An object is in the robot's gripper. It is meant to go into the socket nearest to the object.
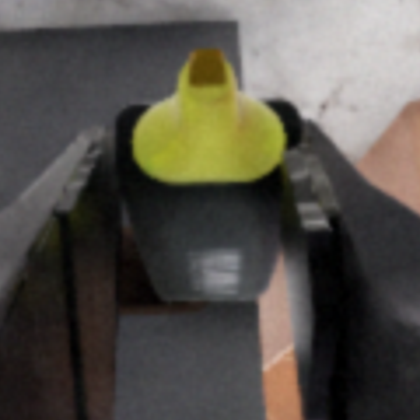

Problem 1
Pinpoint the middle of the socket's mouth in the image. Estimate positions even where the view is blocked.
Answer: (128, 270)

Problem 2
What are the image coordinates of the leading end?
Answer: (211, 275)

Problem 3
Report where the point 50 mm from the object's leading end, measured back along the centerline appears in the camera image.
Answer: (209, 197)

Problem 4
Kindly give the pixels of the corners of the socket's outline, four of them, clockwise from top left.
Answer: (62, 236), (194, 232), (197, 304), (60, 308)

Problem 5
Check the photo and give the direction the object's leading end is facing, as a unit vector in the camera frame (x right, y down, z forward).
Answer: [-0.01, 0.46, 0.89]

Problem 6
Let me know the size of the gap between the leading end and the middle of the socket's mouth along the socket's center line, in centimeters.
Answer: 0.03 cm

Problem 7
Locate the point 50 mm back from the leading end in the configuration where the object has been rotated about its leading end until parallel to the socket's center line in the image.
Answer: (209, 182)

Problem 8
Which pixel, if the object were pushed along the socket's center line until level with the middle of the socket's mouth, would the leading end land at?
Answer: (211, 276)

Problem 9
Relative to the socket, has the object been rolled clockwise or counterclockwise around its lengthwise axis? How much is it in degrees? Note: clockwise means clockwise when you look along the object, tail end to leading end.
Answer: clockwise, 0.5°

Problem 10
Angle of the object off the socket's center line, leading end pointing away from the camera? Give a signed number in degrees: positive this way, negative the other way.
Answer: +3.2

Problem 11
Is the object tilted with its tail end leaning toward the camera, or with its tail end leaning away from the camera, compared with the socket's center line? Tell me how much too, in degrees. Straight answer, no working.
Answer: toward, 3.2°

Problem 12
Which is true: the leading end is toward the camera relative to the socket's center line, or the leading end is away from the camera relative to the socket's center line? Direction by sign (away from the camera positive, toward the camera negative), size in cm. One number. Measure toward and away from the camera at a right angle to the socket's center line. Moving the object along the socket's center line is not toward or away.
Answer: -0.43

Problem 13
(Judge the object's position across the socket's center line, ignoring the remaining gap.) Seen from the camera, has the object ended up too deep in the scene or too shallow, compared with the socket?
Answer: Too shallow
